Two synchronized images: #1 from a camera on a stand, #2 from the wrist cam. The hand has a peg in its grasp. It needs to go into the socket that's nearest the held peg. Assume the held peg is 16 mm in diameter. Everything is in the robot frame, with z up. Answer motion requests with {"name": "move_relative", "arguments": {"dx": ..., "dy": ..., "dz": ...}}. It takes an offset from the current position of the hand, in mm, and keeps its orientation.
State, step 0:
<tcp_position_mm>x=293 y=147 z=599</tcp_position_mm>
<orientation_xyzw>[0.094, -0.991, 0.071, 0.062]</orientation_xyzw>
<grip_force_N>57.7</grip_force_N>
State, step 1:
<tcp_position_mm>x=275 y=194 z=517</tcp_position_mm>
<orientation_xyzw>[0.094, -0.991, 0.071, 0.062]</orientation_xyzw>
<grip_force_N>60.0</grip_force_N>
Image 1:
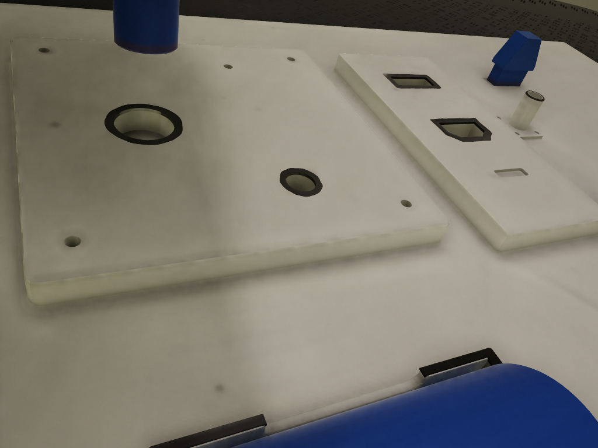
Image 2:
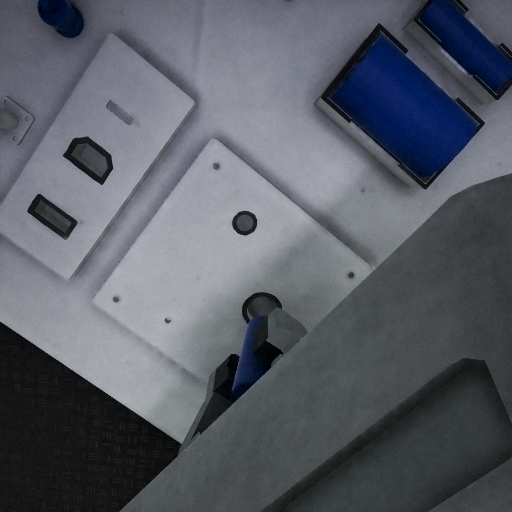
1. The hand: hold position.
{"name": "move_relative", "arguments": {"dx": 0, "dy": 0, "dz": 0}}
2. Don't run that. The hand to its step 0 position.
{"name": "move_relative", "arguments": {"dx": 18, "dy": -47, "dz": 82}}
